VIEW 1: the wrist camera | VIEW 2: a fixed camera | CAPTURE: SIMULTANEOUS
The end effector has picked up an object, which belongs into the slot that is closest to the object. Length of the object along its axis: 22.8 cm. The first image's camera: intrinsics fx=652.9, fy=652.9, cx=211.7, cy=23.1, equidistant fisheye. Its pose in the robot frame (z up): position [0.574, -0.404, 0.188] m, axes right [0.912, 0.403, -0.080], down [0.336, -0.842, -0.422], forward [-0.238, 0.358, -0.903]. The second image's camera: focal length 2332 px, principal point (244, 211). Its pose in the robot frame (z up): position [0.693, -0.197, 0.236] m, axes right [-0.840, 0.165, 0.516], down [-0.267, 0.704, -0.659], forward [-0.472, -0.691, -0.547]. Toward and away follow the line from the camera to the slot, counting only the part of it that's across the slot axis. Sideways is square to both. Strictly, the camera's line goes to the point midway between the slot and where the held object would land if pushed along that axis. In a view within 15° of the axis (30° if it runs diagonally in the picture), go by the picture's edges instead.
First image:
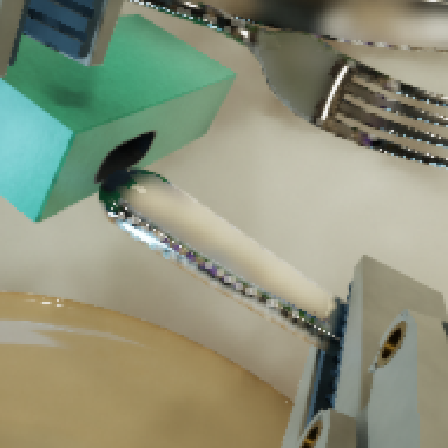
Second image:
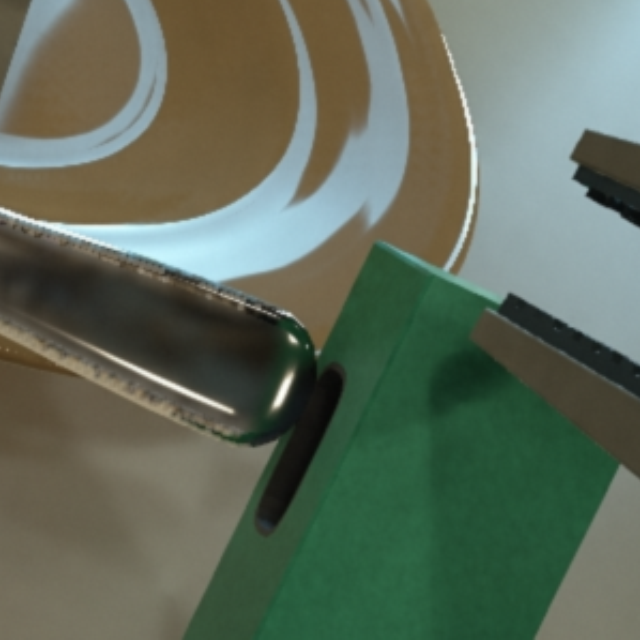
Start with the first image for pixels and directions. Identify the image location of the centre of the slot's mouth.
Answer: (127, 154)
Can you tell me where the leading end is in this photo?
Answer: (110, 178)
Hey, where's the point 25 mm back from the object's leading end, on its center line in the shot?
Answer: (206, 245)
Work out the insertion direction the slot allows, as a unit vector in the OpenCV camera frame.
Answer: [-0.82, -0.48, 0.30]
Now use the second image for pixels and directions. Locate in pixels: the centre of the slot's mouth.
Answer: (300, 449)
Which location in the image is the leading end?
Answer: (305, 397)
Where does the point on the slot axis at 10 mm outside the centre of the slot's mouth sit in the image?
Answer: (235, 422)
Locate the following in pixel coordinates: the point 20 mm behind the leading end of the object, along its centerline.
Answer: (174, 342)
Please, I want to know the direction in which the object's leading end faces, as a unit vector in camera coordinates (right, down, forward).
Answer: [0.86, 0.39, 0.33]
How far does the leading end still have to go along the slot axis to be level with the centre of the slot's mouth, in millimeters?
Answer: 0.9 mm
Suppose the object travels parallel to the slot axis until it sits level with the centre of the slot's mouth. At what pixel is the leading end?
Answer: (311, 400)
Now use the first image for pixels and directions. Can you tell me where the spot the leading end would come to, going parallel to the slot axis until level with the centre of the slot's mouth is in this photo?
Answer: (106, 176)
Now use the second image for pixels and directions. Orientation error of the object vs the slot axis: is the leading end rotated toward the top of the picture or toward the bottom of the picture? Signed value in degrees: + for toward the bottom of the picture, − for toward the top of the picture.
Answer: 0
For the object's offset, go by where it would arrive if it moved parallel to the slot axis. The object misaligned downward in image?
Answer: No
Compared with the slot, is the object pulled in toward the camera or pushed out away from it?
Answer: Pushed out
